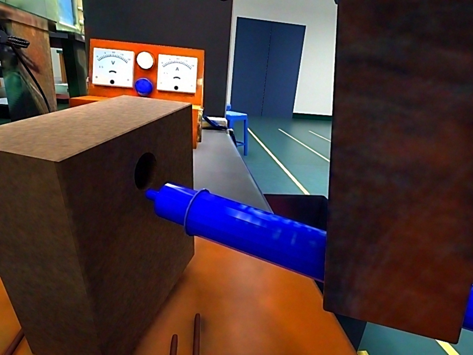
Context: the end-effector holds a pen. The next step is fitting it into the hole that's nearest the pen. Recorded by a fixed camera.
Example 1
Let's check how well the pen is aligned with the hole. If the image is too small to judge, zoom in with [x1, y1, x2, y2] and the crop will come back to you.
[60, 80, 250, 270]
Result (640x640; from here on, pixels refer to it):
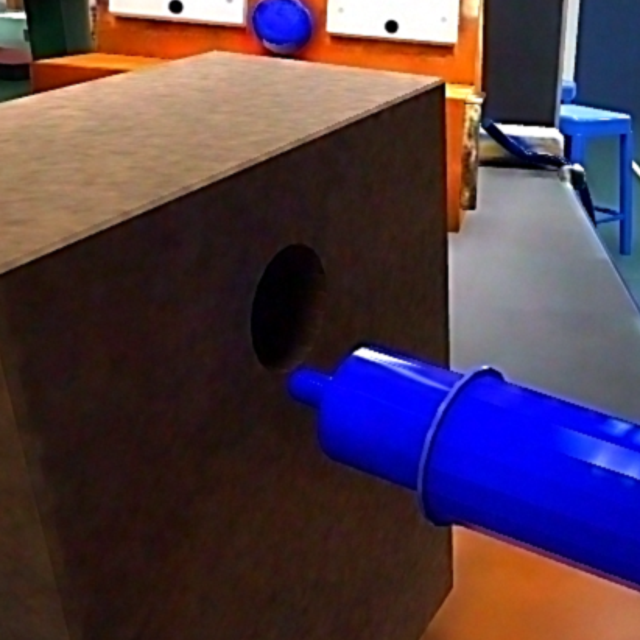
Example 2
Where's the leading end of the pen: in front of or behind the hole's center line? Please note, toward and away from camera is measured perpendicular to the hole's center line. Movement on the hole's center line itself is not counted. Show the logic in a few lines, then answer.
Leading end at (291, 381), hole at (291, 308)
Gap along the axis ≈ 4.8 mm
Pushed straight in, it lands at (250, 372)
Its miss has a component of 26.0 px toward the viewer
Scale that way ≈ 5.35 px/mm
Offset = 26.0 / 5.35 = 4.9 mm
=> in front
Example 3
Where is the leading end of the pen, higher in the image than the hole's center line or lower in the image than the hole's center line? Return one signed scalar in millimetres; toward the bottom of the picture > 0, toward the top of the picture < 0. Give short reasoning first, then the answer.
Leading end at (291, 381), hole at (291, 308)
Gap along the axis ≈ 4.8 mm
Pushed straight in, it lands at (250, 372)
Its miss has a component of 70.2 px toward the bottom of the picture
Scale that way ≈ 9.64 px/mm
Offset = 70.2 / 9.64 = 7.3 mm
=> 7.3
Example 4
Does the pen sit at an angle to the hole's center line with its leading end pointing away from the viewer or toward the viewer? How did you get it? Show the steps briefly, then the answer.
If it were straight, the pen would be seen about 60° from end-on
It's seen about 54° from end-on
Its rear end leans 60 - 54 = 6° toward the viewer, so its leading end points away from the viewer
=> away
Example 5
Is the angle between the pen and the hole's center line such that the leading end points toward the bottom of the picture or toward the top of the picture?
up
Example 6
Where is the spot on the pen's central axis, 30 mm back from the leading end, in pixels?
(558, 472)
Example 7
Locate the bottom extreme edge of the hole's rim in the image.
(276, 374)
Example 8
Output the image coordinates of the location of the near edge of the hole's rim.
(253, 298)
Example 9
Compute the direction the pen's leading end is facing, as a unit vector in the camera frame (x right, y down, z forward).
[-0.90, -0.25, 0.34]
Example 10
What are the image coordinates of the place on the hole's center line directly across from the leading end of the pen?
(330, 316)
